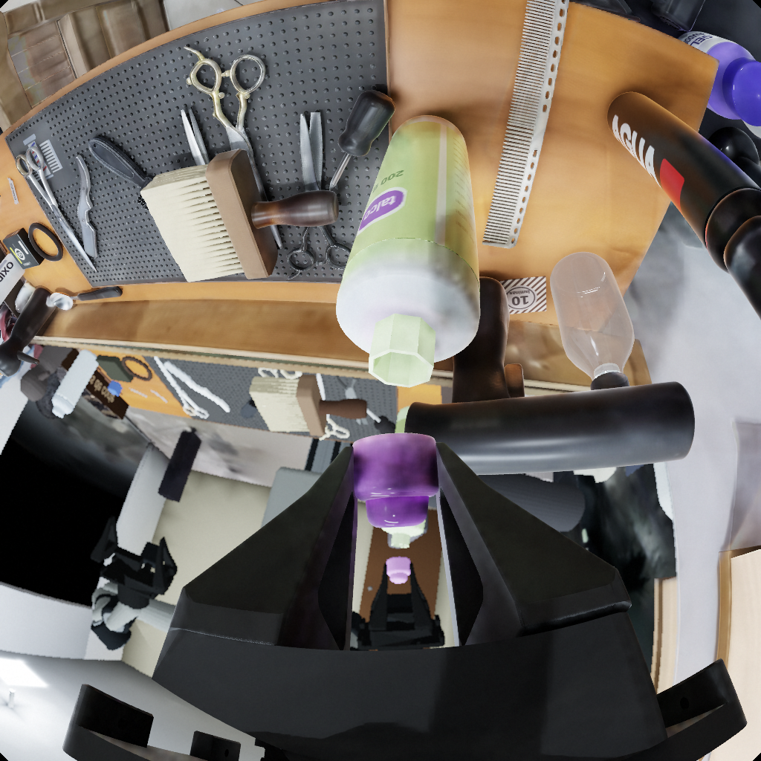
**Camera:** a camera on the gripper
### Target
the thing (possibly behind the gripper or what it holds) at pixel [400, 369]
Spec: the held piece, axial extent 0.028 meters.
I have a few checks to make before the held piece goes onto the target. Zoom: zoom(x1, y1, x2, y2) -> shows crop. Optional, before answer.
zoom(220, 350, 520, 650)
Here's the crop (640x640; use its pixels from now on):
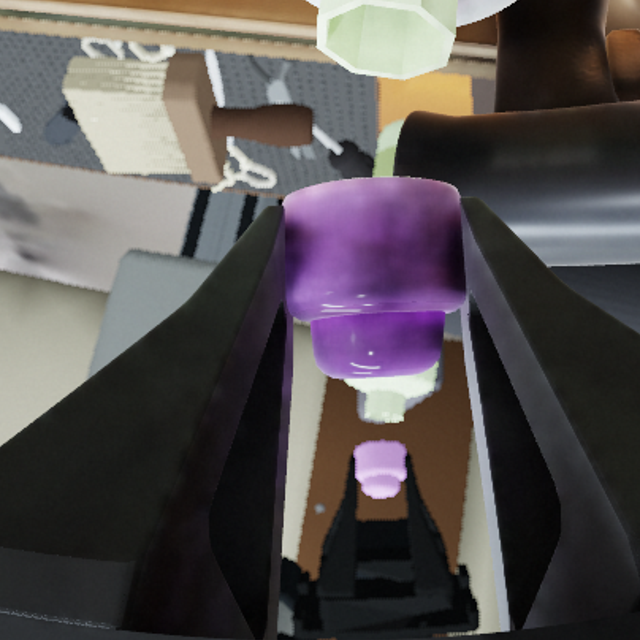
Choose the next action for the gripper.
Tilt the held piece's back end 11° to the left and 10° toward the viewer, pivoting on its leading end. Move the held piece 0.13 cm to the left and 1.21 cm toward the viewer. Then push it straight on.
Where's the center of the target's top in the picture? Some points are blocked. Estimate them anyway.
(383, 42)
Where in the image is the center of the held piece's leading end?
(370, 196)
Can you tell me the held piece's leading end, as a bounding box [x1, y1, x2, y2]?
[281, 173, 459, 214]
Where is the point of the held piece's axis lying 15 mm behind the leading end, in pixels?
(376, 293)
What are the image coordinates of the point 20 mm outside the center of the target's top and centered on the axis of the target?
(367, 159)
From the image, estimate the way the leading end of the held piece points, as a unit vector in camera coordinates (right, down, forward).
[-0.05, -0.92, 0.38]
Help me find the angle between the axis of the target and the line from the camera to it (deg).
56
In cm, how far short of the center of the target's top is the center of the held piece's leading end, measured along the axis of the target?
2.05 cm
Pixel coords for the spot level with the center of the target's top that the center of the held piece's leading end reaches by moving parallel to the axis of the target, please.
(386, 83)
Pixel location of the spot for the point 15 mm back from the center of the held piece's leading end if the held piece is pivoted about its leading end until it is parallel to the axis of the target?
(357, 289)
